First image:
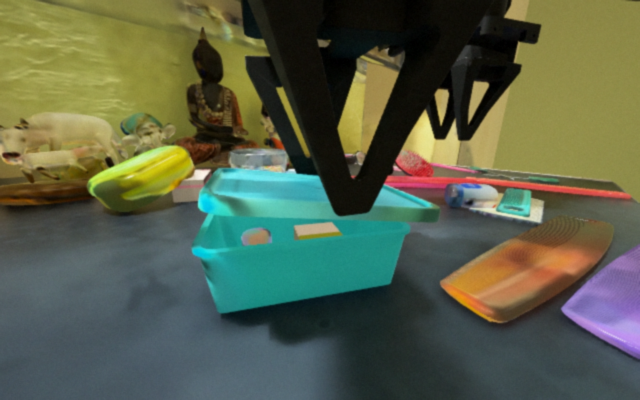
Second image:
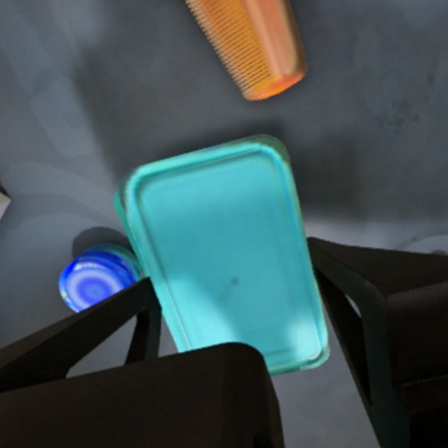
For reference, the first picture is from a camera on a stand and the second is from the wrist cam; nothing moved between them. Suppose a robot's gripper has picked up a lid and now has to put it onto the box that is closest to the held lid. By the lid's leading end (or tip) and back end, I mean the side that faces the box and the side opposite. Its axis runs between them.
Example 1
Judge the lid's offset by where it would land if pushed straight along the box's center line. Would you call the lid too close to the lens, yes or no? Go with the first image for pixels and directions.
Yes

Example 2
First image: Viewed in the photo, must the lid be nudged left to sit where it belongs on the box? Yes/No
Yes

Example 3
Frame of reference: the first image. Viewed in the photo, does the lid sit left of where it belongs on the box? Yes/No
No

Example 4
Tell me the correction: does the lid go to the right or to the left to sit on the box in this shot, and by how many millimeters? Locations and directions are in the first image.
To the left, 9.3 millimeters

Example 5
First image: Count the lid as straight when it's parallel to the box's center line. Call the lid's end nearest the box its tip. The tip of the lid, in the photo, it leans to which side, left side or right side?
left

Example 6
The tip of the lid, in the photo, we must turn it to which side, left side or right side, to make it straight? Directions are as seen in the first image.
right

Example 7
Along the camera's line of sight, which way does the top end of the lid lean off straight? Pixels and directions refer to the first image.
Away from the camera
